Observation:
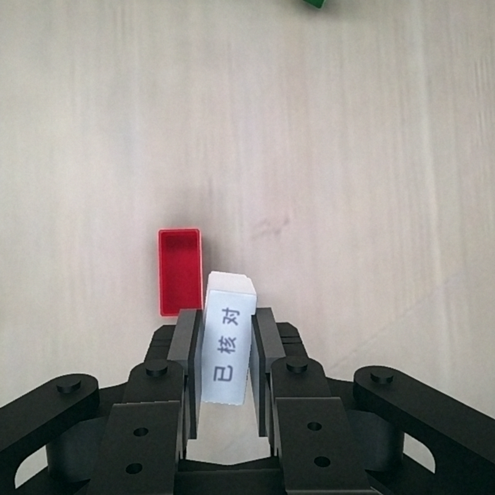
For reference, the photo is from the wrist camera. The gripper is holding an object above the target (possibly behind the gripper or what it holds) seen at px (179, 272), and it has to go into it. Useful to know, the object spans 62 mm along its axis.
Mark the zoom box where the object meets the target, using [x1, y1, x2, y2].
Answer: [110, 200, 370, 460]
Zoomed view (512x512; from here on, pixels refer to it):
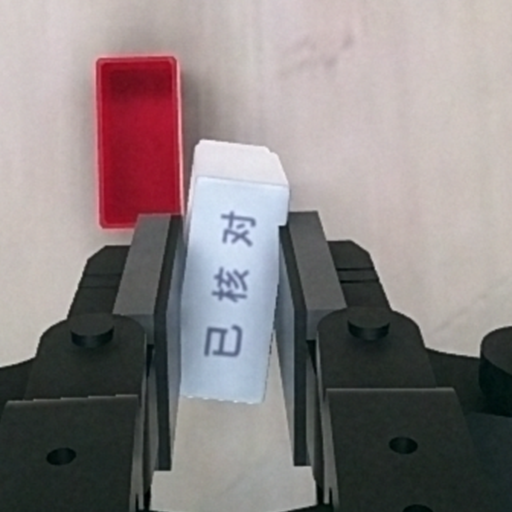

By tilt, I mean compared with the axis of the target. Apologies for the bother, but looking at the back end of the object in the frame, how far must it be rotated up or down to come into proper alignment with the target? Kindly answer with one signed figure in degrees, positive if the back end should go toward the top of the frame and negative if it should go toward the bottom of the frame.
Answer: +5.0°

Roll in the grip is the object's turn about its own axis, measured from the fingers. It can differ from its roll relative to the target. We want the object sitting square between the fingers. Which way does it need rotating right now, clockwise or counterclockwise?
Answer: It needs rotating counterclockwise, by 7.9°.

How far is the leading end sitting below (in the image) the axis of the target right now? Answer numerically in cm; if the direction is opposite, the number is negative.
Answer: 1.73

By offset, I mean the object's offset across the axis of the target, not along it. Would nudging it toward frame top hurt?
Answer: No

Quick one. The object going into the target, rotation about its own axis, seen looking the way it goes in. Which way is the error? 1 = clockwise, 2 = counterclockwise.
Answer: 1

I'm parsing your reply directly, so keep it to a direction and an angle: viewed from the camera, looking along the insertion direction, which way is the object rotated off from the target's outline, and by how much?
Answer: clockwise 8.7°
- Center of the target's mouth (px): (138, 141)
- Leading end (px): (224, 223)
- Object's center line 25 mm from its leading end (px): (226, 245)
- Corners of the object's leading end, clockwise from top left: (199, 138), (269, 147), (249, 306), (179, 299)
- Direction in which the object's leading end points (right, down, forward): [-0.06, -0.03, 1.00]

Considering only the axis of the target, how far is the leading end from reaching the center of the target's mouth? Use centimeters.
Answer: Unclear from nearly end-on: roughly 0.00 to 1.00 cm. A look from the side would help.
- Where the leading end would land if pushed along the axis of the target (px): (224, 221)
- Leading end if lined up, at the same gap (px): (136, 141)
